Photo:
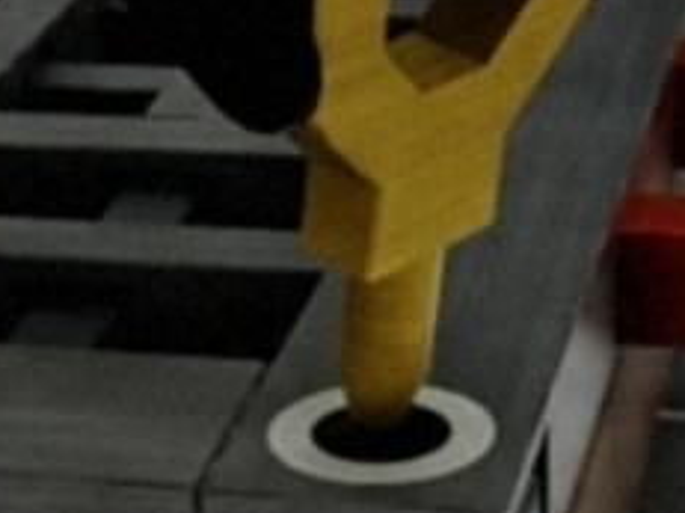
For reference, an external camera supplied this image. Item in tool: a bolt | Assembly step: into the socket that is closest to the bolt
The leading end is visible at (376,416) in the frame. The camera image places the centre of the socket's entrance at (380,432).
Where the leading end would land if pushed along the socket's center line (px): (377,438)
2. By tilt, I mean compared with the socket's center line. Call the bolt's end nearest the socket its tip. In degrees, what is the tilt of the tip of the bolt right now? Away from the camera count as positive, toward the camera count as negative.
+7°
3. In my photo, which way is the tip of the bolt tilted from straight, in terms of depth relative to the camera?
Away from the camera
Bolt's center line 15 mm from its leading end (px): (399,215)
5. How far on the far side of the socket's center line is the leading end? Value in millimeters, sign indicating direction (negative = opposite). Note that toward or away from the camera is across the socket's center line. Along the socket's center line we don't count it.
-0.9
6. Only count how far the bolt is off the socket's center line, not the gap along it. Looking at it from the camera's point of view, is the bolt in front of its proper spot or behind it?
front
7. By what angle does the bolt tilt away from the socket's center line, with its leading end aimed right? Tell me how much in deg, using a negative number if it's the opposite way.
-6
